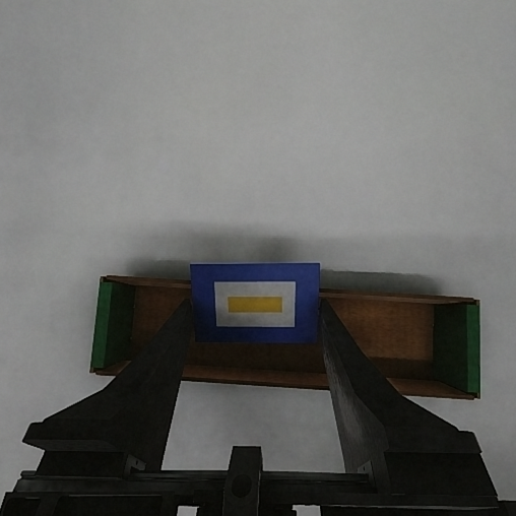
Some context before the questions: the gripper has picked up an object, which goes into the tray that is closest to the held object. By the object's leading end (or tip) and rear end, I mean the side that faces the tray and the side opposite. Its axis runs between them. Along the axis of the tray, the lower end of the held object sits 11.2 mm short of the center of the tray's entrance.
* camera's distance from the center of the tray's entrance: 17.4 cm
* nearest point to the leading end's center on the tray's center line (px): (287, 338)
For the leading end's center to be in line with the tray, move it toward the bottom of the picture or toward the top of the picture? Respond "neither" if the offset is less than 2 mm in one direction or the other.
down
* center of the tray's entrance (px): (286, 336)
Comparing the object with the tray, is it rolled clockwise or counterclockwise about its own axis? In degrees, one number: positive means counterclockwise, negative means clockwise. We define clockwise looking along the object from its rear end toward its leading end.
3.8
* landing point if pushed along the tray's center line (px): (255, 303)
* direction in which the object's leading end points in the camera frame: [0.04, -0.24, 0.97]
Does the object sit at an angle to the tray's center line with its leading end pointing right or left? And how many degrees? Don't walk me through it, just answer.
right, 1.9°
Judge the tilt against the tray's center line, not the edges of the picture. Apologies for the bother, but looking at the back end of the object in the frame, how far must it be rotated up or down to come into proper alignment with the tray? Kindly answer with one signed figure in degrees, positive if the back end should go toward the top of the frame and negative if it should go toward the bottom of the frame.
+18.8°
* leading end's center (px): (255, 303)
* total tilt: 18.9°
